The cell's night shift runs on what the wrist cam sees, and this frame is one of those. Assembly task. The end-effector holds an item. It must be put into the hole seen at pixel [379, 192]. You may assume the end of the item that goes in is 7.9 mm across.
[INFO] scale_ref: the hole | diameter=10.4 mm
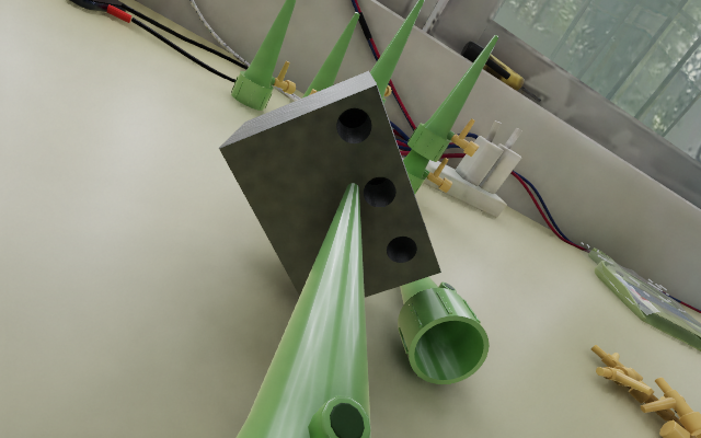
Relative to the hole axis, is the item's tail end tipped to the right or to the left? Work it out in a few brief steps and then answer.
Leading end at (353, 186)
50 mm back along its center line: (330, 309)
If it were straight, that would be at (359, 278)
The difference has a component of 35.4 px to the left
At about 4.93 px/mm, that's 35.4 / 4.93 = 7.2 mm
Its tail end leans asin(7.2 / 50) = 8° that way, so its leading end points to the right
Answer: Left

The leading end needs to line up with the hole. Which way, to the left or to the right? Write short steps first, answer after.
Leading end at (353, 186), hole at (379, 192)
Gap along the axis ≈ 2.3 mm
Pushed straight in, it lands at (353, 184)
Its miss has a component of 25.1 px to the left
Scale that way ≈ 3.17 px/mm
Offset = 25.1 / 3.17 = 7.9 mm
Answer: Right

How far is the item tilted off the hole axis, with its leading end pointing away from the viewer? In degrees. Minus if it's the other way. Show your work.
Leading end at (353, 186)
50 mm back along its center line: (330, 309)
If it were straight, that would be at (359, 278)
The difference has a component of 29.2 px away from the viewer
At about 4.08 px/mm, that's 29.2 / 4.08 = 7.2 mm
Its tail end leans asin(7.2 / 50) = 8° that way, so its leading end points toward the viewer
Answer: -8

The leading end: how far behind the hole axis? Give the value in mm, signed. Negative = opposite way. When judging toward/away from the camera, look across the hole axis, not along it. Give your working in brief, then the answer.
Leading end at (353, 186), hole at (379, 192)
Gap along the axis ≈ 2.3 mm
Pushed straight in, it lands at (353, 184)
Its miss has a component of 12.1 px toward the viewer
Scale that way ≈ 2.95 px/mm
Offset = 12.1 / 2.95 = 4.1 mm
Answer: -4.1
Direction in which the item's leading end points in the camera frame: [0.10, -0.57, 0.81]
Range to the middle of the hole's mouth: 12.8 cm
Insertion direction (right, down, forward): [-0.02, -0.43, 0.90]
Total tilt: 12 degrees
